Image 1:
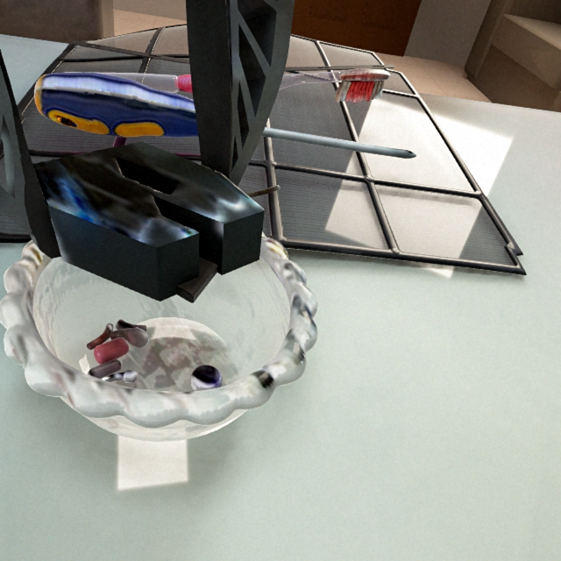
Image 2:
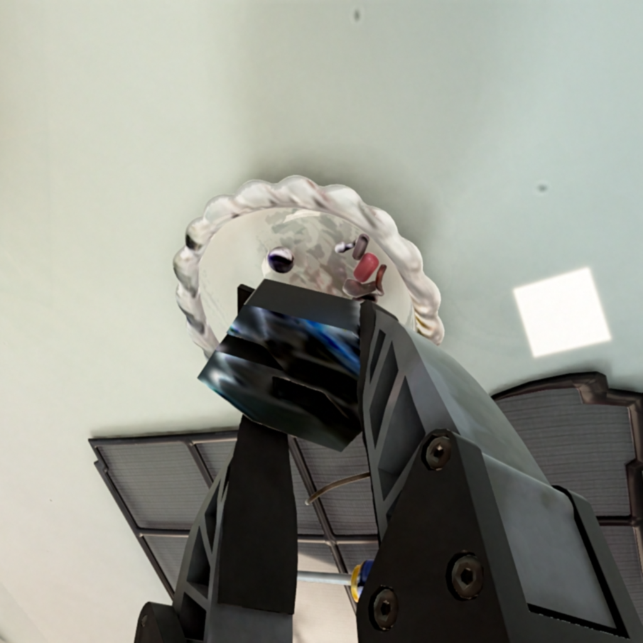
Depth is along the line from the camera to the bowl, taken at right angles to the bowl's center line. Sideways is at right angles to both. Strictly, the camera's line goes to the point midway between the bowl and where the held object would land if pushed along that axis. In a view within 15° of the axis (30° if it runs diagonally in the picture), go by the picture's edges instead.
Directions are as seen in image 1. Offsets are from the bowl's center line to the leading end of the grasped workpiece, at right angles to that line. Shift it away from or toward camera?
Toward

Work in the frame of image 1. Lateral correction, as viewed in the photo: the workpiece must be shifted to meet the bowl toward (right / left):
Right

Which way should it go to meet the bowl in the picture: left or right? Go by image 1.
Right

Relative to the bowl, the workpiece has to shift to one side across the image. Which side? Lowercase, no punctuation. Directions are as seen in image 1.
right
